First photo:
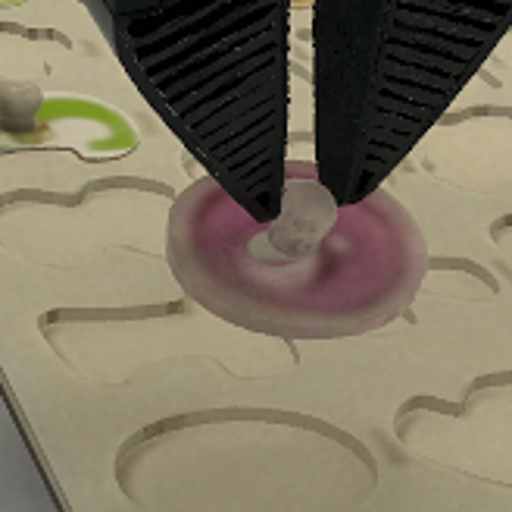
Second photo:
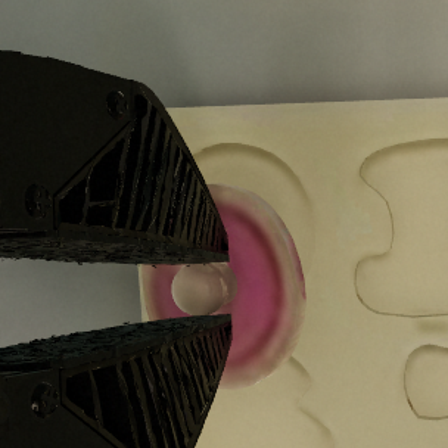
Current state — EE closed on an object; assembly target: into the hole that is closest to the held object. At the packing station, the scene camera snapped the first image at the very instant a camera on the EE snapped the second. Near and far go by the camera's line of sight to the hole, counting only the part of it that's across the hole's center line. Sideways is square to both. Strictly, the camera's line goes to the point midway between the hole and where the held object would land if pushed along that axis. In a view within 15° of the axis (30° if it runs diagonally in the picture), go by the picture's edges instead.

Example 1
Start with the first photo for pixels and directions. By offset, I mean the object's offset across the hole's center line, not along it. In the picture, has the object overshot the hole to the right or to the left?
It has overshot to the right.
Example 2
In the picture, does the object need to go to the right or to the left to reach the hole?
It needs to go to the left.
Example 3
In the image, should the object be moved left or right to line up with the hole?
Left
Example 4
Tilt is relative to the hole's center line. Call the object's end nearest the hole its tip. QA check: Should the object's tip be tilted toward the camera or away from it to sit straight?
The tip should be tilted 17.1° toward the camera.
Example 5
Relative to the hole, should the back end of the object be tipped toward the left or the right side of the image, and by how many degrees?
Toward the left side, 7.7 degrees
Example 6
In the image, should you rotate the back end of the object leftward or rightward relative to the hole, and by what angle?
Leftward, 7.7°
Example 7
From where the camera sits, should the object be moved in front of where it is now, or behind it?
in front
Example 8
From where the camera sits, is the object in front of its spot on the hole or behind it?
behind
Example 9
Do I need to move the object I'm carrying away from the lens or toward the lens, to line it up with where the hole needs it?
I need to move it toward the lens.
